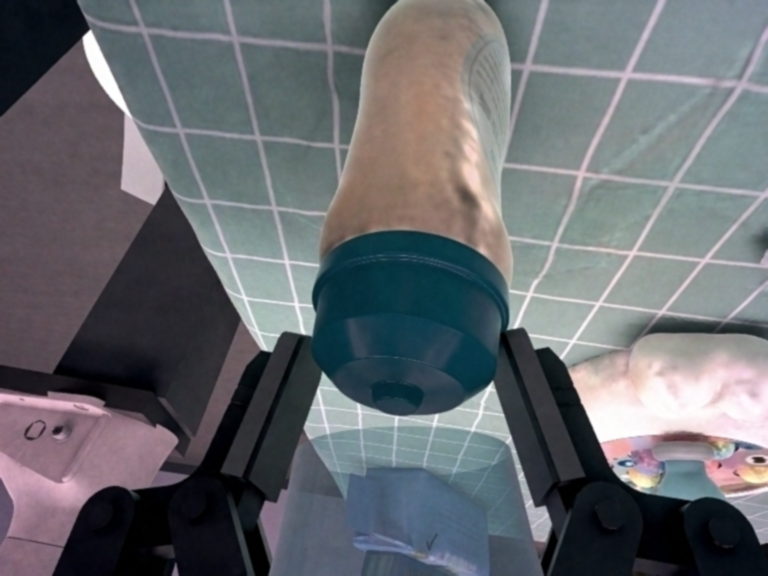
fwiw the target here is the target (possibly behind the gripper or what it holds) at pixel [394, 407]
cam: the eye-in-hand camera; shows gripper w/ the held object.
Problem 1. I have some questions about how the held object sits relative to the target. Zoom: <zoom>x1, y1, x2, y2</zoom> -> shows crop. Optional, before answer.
<zoom>270, 236, 610, 576</zoom>
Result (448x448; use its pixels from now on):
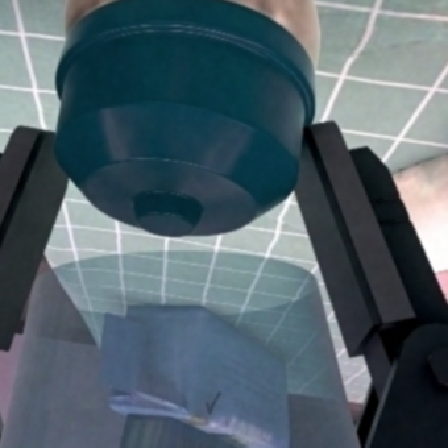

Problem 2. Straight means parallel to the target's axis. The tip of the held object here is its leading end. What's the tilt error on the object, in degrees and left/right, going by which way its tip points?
9° left

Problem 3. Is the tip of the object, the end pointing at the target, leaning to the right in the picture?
No

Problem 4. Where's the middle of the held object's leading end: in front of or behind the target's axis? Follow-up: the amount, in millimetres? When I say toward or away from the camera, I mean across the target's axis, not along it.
Behind, 9.3 mm

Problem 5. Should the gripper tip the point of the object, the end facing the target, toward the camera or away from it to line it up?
Away from it

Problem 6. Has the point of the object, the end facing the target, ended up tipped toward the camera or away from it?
Toward the camera

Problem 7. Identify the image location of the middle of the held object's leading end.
(174, 289)

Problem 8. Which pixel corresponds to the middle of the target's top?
(164, 226)

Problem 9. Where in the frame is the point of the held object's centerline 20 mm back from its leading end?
(177, 423)

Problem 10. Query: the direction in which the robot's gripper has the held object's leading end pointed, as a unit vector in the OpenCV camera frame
[0.00, -0.85, 0.52]

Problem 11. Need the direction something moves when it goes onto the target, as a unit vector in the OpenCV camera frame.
[0.16, -0.80, 0.58]

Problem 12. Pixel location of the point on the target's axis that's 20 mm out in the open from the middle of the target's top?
(144, 354)

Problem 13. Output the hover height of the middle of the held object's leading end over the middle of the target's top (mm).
7.2 mm

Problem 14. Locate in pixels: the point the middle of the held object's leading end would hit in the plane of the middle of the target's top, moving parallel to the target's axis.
(179, 249)
